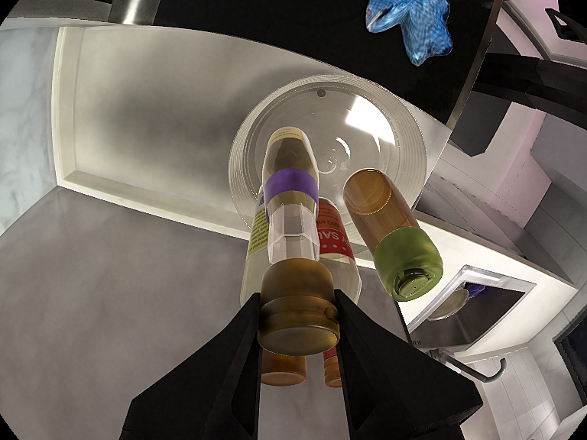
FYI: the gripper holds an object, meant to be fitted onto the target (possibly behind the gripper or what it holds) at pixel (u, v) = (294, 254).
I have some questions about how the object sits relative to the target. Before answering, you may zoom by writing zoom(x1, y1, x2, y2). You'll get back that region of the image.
zoom(210, 180, 410, 380)
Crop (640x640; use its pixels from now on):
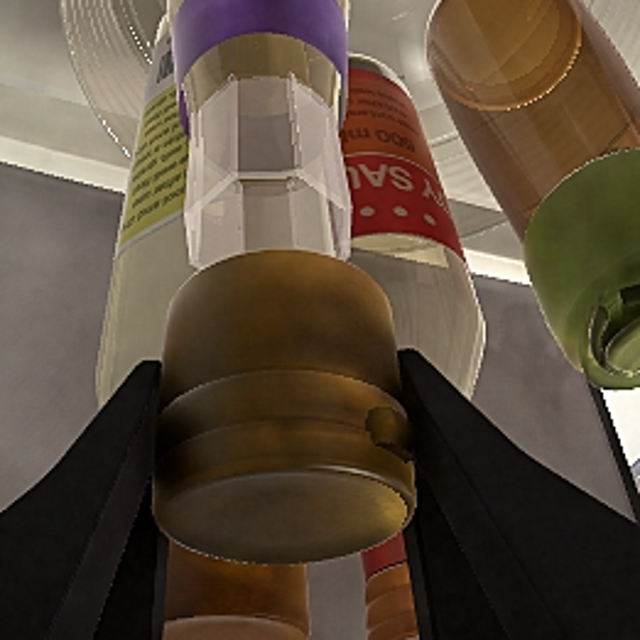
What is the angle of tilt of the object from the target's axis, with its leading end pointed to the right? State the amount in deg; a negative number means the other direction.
1
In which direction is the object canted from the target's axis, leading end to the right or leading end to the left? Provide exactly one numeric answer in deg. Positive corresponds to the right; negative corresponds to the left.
1
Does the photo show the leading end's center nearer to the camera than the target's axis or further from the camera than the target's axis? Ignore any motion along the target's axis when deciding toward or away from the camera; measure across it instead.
Further
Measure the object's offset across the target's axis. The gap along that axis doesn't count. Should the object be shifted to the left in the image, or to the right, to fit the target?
It should be shifted to the left.
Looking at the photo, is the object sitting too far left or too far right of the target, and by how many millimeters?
Too far right, 0.9 mm
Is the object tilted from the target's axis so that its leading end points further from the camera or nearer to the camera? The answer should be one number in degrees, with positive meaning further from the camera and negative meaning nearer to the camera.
-4
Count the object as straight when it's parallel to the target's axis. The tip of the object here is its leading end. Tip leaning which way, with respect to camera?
Toward the camera.
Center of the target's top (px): [268, 236]
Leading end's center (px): [278, 322]
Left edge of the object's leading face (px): [167, 325]
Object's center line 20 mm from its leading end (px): [282, 436]
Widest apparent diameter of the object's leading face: 224 px
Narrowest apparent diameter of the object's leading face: 138 px
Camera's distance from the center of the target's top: 12.6 cm
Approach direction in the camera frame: [-0.03, -0.56, 0.83]
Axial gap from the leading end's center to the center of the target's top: 14.9 mm
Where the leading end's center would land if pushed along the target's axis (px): [275, 255]
